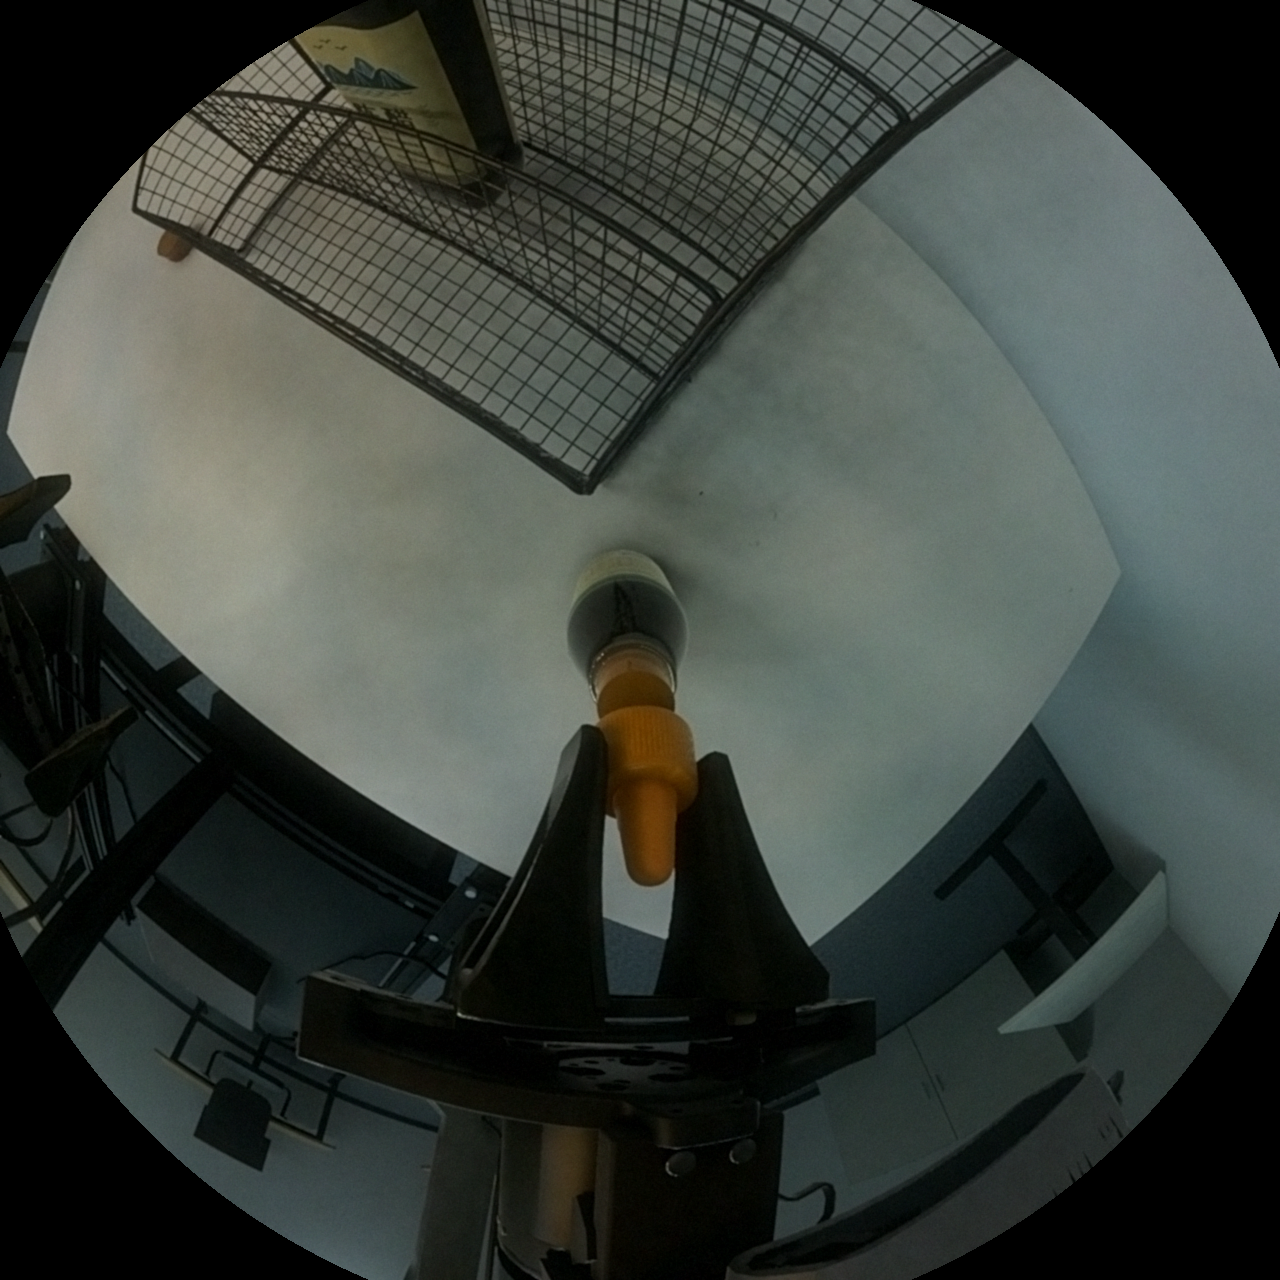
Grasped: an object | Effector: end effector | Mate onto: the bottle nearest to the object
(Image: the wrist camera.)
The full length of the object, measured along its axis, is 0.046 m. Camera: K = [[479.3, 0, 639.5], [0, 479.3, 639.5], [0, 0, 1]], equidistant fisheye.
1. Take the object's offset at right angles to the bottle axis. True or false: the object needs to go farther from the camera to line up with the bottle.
False
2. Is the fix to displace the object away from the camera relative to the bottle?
No
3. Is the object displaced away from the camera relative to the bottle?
Yes
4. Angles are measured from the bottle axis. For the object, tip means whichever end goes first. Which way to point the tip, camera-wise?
Away from the camera.
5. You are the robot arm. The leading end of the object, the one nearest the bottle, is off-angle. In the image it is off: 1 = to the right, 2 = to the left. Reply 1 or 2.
1
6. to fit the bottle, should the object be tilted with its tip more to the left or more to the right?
left
